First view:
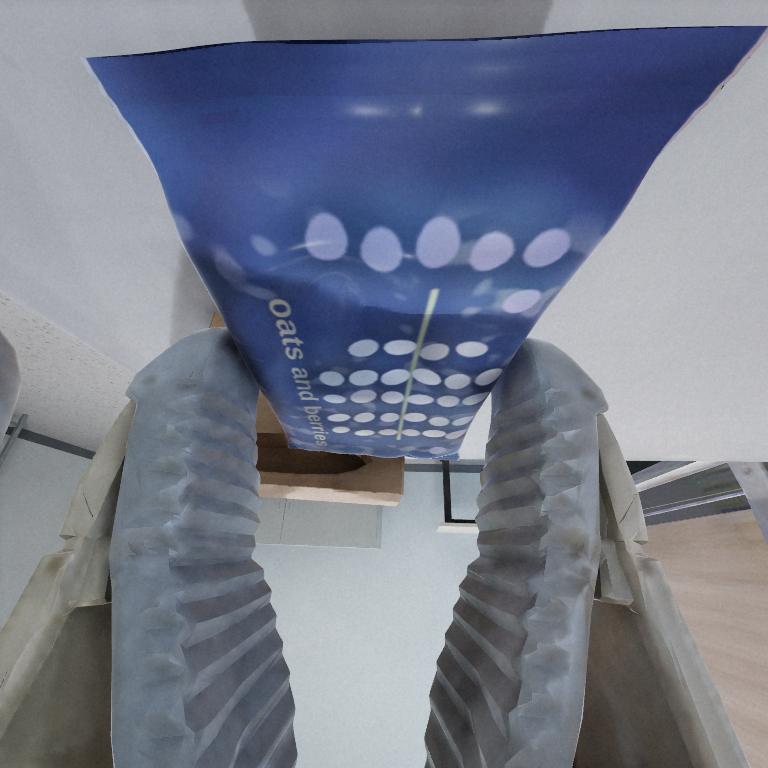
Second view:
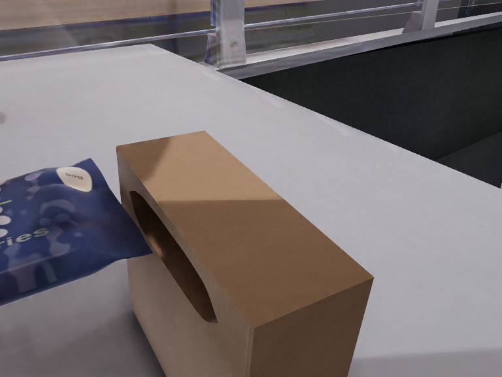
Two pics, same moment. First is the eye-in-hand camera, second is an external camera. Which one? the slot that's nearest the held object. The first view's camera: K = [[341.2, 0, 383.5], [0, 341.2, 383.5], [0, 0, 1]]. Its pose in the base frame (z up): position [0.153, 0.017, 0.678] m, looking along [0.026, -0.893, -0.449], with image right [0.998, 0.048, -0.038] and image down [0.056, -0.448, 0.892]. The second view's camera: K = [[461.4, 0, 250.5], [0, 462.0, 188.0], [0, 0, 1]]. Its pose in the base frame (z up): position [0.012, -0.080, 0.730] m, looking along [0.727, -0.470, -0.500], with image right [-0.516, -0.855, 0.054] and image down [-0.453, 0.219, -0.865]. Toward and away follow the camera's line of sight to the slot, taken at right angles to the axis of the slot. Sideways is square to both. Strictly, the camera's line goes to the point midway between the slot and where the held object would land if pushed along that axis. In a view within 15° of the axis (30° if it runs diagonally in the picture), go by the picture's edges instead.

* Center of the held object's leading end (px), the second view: [118, 198]
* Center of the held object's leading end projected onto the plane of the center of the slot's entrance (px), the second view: [129, 195]
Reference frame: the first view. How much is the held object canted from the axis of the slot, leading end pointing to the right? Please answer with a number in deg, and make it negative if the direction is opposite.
-1
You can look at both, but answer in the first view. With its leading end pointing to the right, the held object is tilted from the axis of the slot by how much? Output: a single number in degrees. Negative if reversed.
-1
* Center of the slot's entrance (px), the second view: [166, 247]
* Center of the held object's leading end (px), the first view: [373, 454]
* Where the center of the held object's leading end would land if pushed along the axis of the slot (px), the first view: [373, 456]
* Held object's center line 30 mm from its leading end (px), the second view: [28, 225]
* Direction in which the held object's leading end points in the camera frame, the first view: [-0.04, 0.51, 0.86]
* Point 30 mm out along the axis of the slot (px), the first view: [269, 428]
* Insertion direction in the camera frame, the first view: [-0.05, 0.45, 0.89]
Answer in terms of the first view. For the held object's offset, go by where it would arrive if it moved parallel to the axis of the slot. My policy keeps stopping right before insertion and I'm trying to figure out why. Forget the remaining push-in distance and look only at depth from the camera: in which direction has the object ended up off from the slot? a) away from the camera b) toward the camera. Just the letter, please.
b
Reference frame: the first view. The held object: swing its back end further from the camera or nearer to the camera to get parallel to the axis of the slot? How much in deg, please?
Nearer, 4°
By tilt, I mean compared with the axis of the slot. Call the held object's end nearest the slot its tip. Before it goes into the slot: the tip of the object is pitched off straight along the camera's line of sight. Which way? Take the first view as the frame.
Toward the lens
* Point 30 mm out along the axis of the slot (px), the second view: [62, 278]
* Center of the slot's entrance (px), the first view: [288, 453]
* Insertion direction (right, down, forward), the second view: [0.85, -0.22, 0.47]
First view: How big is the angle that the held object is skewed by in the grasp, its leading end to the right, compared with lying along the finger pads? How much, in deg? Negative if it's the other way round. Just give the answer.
0
